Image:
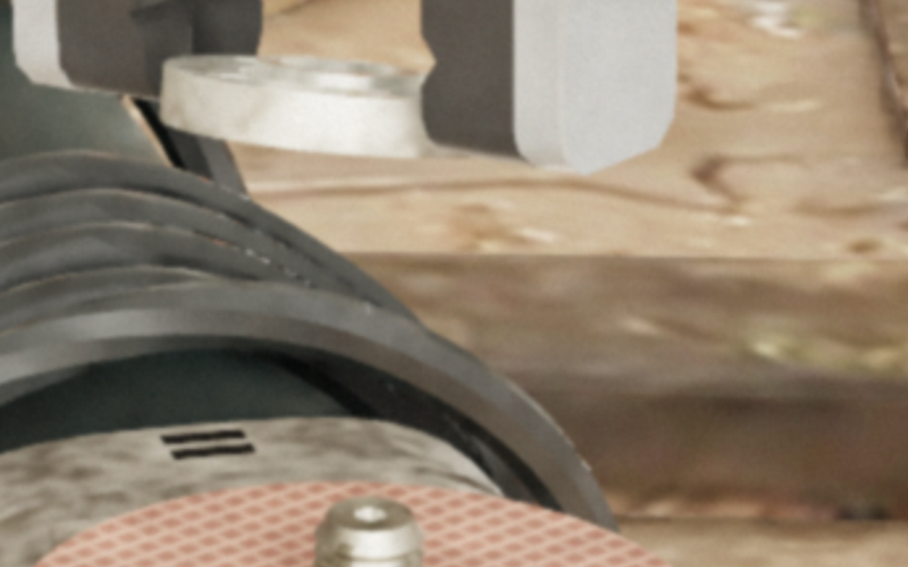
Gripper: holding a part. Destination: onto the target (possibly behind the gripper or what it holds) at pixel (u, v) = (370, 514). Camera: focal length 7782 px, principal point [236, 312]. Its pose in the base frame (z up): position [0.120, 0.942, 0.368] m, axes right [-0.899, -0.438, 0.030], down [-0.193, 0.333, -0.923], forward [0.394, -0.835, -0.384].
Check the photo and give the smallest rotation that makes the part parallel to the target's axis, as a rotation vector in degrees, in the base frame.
[-15, -3, 0]

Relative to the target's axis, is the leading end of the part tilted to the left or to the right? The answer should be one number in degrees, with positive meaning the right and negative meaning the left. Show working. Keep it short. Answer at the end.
Leading end at [331, 134]
10 mm back along its center line: [342, 20]
If it were straight, that would be at [335, 26]
The difference has a component of 6.2 px to the right
At about 11.6 px/mm, that's 6.2 / 11.6 = 0.5 mm
Its top leans asin(0.5 / 10) = 3° that way, so its leading end points to the left
Answer: -3

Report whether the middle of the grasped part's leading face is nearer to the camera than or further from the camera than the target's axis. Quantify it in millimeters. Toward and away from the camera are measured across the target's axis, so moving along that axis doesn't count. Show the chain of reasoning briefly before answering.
Leading end at [331, 134], target at [370, 514]
Gap along the axis ≈ 35.5 mm
Pushed straight on, it lands at [317, 509]
Its miss has a component of 2.8 px further from the camera
Scale that way ≈ 4.61 px/mm
Offset = 2.8 / 4.61 = 0.6 mm
Answer: Further, 0.6 mm

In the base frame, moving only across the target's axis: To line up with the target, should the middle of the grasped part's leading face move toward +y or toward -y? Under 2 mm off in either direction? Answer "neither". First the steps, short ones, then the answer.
Move to the right ≈ 4.7 mm, along [-0.91, -0.41, 0.00]
Move further from the camera ≈ -0.6 mm, along [0.41, -0.91, 0.00]
y: 4.7 × -0.41 + -0.6 × -0.91 = -1.4 mm
Answer: neither

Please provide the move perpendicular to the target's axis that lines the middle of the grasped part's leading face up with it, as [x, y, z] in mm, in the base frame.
[-4.5, -1.4, 0.0]

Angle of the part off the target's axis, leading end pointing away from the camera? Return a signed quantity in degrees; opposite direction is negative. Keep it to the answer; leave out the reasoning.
-15

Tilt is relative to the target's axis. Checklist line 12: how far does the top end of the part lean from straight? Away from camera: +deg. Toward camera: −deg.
15°

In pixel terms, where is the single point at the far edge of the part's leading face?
[330, 116]

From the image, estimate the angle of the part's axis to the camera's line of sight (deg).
84 deg

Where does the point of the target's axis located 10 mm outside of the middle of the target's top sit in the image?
[374, 410]

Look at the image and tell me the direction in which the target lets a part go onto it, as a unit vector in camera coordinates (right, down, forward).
[-0.03, 0.92, 0.38]

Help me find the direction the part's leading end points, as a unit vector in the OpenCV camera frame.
[-0.09, 0.99, 0.13]

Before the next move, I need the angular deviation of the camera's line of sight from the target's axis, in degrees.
66 deg

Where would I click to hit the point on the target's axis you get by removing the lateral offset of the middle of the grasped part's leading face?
[385, 139]

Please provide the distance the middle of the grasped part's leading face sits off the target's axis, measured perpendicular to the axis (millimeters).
4.7 mm
